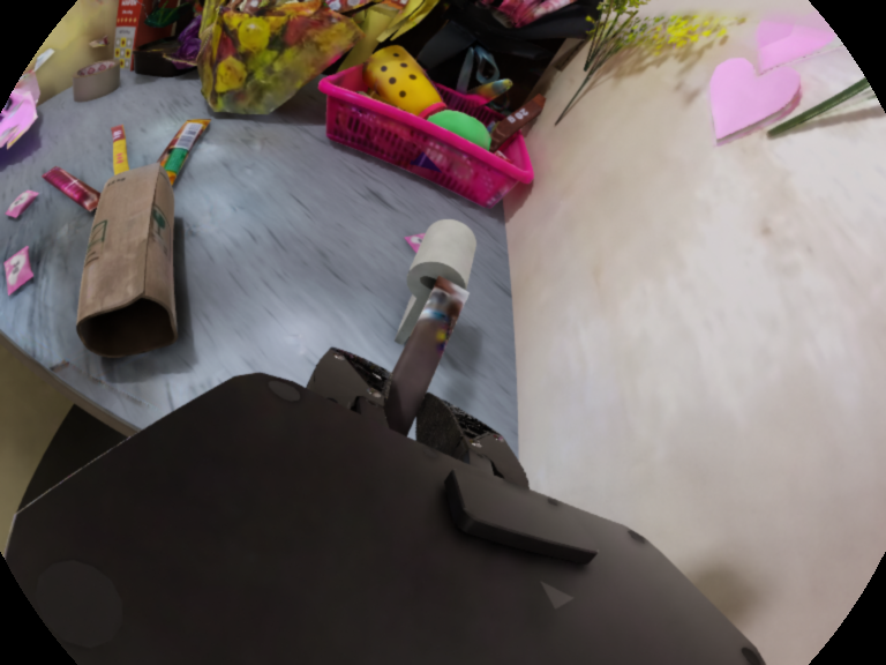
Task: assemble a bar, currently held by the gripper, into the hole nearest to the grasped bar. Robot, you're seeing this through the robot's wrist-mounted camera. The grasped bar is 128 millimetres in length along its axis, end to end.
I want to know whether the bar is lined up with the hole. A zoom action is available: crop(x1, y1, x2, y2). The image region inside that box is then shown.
crop(370, 250, 520, 400)
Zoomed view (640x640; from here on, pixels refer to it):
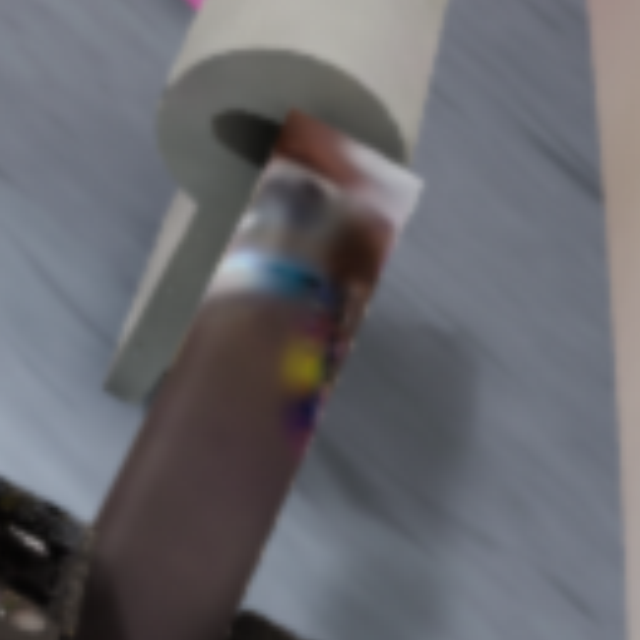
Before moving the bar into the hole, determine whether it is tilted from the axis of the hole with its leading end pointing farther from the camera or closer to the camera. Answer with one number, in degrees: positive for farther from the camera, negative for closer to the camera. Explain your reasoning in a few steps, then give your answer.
If it were straight, the bar would be seen about 41° from end-on
It's seen about 53° from end-on
Its tail end leans 53 - 41 = 12° farther from the camera, so its leading end points closer to the camera
=> -12
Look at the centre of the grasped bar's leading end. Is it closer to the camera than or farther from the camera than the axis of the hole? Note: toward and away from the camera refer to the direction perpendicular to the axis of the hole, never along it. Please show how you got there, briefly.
Leading end at [358, 144], hole at [280, 151]
Gap along the axis ≈ 2.7 mm
Pushed straight in, it lands at [362, 132]
Its miss has a component of 41.7 px closer to the camera
Scale that way ≈ 5.07 px/mm
Offset = 41.7 / 5.07 = 8.2 mm
=> Closer
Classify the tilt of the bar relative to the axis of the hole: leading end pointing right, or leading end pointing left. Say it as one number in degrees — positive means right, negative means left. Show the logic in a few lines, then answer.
Leading end at [358, 144]
50 mm back along its center line: [225, 433]
If it were straight, that would be at [288, 411]
The difference has a component of 53.3 px left
At about 8.05 px/mm, that's 53.3 / 8.05 = 6.6 mm
Its tail end leans asin(6.6 / 50) = 8° that way, so its leading end points right
=> 8
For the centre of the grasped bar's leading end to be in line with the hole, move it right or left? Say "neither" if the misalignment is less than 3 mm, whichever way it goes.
Left
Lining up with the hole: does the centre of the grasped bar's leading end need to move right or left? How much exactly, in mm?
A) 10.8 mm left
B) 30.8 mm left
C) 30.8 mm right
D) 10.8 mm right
A
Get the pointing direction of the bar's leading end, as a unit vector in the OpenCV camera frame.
[0.36, -0.80, 0.48]
